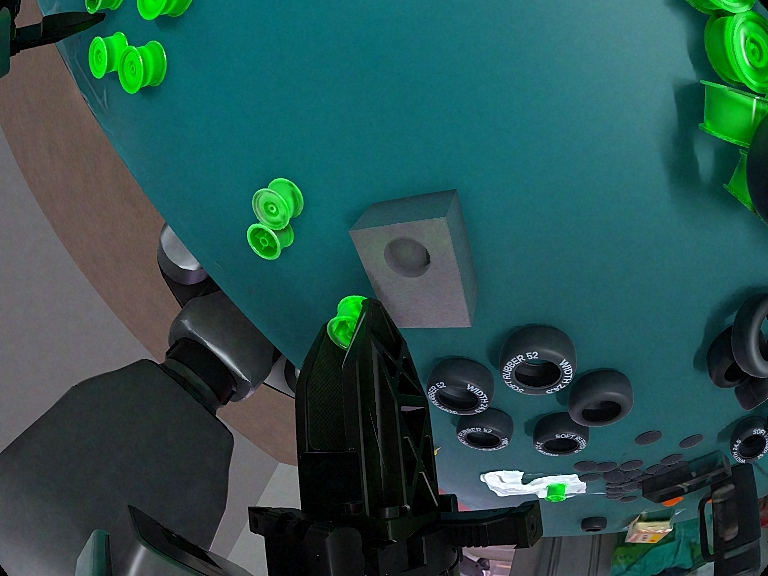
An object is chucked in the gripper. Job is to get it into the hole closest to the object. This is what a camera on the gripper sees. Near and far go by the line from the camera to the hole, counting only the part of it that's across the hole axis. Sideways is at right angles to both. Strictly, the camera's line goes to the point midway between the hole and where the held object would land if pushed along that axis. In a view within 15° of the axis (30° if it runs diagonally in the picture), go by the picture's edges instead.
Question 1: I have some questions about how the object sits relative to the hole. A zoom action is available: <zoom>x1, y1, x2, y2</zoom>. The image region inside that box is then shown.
<zoom>310, 180, 500, 370</zoom>
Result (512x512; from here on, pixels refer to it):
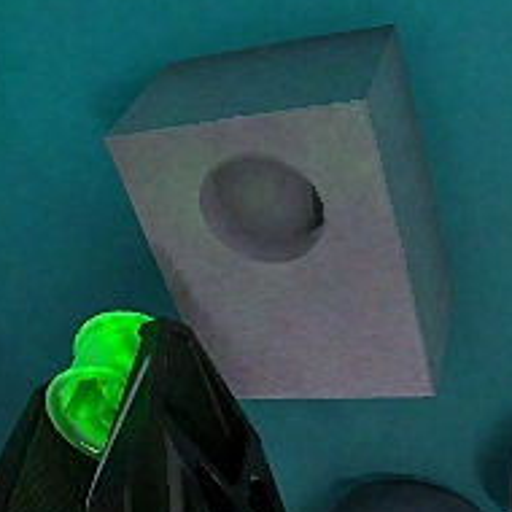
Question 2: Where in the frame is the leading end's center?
(138, 362)
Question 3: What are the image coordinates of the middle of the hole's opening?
(260, 210)
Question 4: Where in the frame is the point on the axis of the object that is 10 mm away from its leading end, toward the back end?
(117, 409)
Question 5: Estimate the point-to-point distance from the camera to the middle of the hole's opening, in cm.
14.6 cm
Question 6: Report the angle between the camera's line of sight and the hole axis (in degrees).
38°
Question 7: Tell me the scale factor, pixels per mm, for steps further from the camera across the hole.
4.7
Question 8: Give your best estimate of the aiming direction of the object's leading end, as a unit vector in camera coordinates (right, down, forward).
[0.25, -0.62, 0.75]
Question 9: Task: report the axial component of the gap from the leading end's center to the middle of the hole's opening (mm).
30.9 mm
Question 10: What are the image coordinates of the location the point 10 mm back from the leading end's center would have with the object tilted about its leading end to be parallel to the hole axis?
(112, 409)
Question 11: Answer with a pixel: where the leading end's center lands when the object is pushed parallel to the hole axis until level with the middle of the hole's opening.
(205, 242)
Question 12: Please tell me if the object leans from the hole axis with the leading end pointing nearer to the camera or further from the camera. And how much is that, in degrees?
Further, 3°
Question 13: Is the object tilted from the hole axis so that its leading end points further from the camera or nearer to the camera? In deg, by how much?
Further, 3°
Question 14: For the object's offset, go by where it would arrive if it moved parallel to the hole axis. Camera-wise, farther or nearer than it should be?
Farther
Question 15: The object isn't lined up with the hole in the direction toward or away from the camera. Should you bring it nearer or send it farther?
Nearer
